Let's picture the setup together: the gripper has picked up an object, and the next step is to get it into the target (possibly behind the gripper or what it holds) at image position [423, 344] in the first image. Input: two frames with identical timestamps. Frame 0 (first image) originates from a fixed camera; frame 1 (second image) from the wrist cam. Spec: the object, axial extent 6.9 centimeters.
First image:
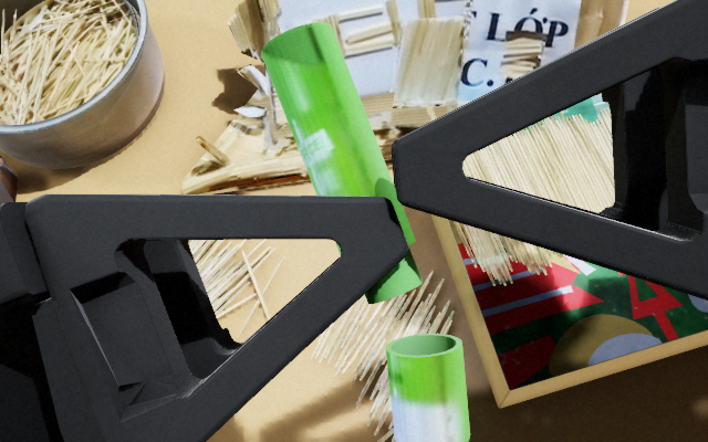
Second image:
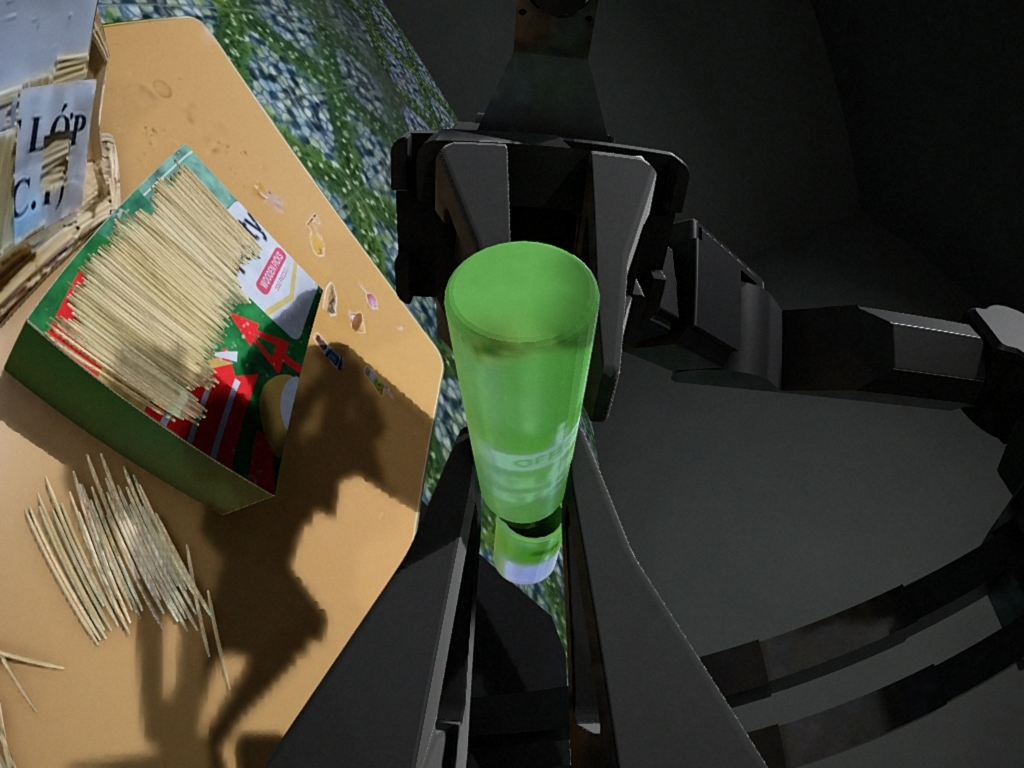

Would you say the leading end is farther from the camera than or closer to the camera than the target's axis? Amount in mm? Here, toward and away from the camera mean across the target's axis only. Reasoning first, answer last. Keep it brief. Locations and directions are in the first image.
The first image: leading end at (395, 292), target at (423, 344)
The second image: leading end at (523, 499), target at (532, 512)
Let g be the gap along the axis, d the offset away from the first image's camera, and s the offset to the right in the first image
s ≈ -5.6 mm
In the first image it looks 13.4 mm out along the axis: 0.95 g + 0.3 d + 0.01 s = 13.4
In the second image it looks -2.7 mm across the axis (right is positive): -0.99 d - 0.14 s = -2.7
Solving: g = 13.1 mm, d = 3.5 mm
Final answer: Farther, 3.5 mm
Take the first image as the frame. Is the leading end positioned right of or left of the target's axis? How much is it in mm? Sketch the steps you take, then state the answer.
Leading end at (395, 292), target at (423, 344)
Gap along the axis ≈ 13.0 mm
Pushed straight in, it lands at (400, 342)
Its miss has a component of 22.5 px left
Scale that way ≈ 4.01 px/mm
Offset = 22.5 / 4.01 = 5.6 mm
Final answer: Left, 5.6 mm
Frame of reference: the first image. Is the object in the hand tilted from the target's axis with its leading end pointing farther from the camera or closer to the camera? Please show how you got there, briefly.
If it were straight, the object would be seen about 77° from end-on
It's seen about 83° from end-on
Its tail end leans 83 - 77 = 6° farther from the camera, so its leading end points closer to the camera
Final answer: Closer
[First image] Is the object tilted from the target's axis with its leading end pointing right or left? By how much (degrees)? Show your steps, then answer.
Leading end at (395, 292)
50 mm back along its center line: (322, 107)
If it were straight, that would be at (375, 91)
The difference has a component of 55.3 px left
At about 4.06 px/mm, that's 55.3 / 4.06 = 13.6 mm
Its tail end leans asin(13.6 / 50) = 16° that way, so its leading end points right
Final answer: Right, 16°
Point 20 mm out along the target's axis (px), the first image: (415, 265)
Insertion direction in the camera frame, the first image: [0.11, 0.99, 0.11]
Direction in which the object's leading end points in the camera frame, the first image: [0.37, 0.93, 0.01]
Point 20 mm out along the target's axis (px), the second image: (541, 463)
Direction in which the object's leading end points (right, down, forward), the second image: [0.02, 0.57, 0.82]
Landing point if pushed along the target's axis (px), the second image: (519, 529)
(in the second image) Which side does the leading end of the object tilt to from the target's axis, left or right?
Right
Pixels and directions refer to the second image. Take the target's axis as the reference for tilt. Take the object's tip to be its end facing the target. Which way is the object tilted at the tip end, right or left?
Right
